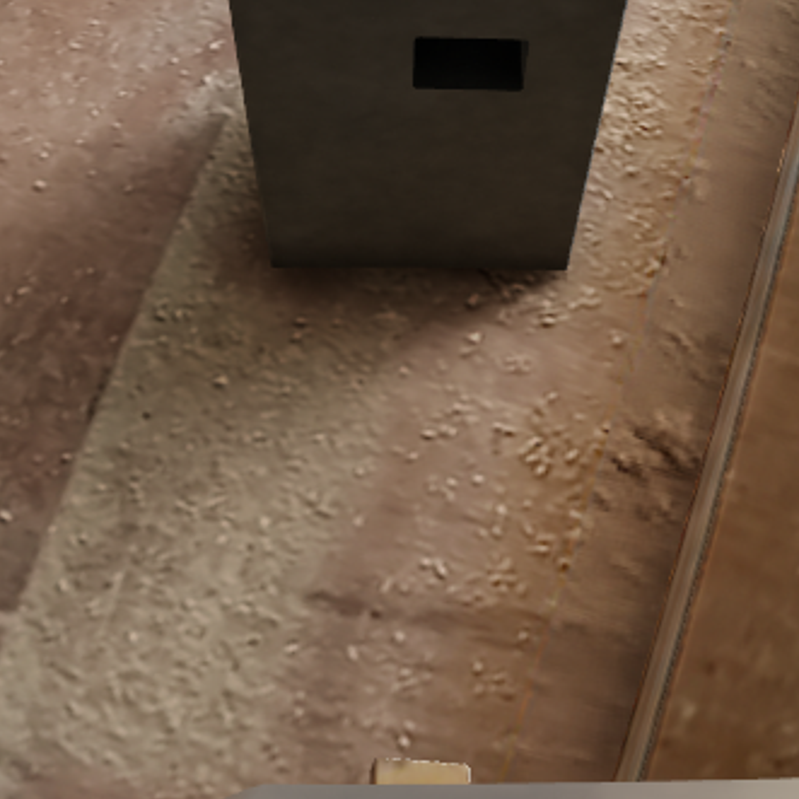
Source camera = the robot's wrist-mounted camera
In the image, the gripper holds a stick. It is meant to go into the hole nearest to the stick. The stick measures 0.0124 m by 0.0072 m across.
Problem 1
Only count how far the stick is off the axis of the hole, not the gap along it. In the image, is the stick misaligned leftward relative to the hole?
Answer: Yes
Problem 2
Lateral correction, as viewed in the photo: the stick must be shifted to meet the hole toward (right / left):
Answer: Right
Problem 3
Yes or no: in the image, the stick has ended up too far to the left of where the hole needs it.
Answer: Yes
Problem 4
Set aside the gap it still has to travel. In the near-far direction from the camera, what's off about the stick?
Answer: It's too far from the camera.
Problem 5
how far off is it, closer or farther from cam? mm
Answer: farther, 11 mm
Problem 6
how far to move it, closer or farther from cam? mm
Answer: closer, 11 mm
